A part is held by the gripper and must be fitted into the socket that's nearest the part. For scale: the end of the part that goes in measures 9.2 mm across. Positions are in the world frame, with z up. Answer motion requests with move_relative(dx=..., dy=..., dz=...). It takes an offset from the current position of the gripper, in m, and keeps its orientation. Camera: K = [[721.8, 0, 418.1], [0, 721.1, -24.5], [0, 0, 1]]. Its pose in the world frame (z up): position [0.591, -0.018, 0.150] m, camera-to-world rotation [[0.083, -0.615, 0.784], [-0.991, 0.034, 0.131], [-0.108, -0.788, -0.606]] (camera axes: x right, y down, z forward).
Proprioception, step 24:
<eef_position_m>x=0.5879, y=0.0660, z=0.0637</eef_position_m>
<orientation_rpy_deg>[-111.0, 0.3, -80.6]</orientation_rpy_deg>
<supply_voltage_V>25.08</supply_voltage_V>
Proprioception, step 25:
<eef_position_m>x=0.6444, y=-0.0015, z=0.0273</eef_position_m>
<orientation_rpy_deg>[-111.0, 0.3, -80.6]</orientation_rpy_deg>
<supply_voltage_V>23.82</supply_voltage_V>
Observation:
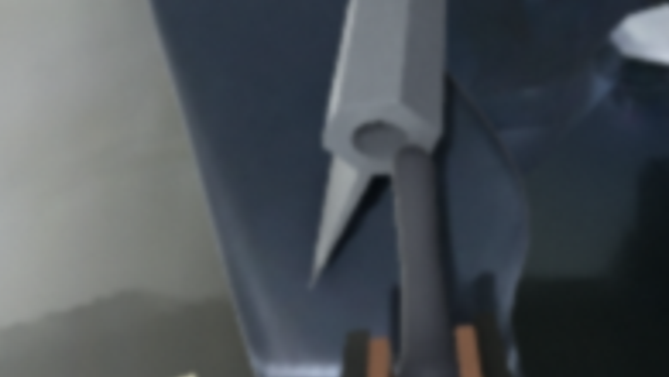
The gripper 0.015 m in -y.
move_relative(dx=0.0000, dy=-0.0150, dz=0.0000)

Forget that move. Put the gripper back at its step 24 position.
move_relative(dx=-0.0565, dy=0.0675, dz=0.0364)

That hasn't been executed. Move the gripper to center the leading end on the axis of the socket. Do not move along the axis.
move_relative(dx=-0.0002, dy=0.0066, dz=0.0024)
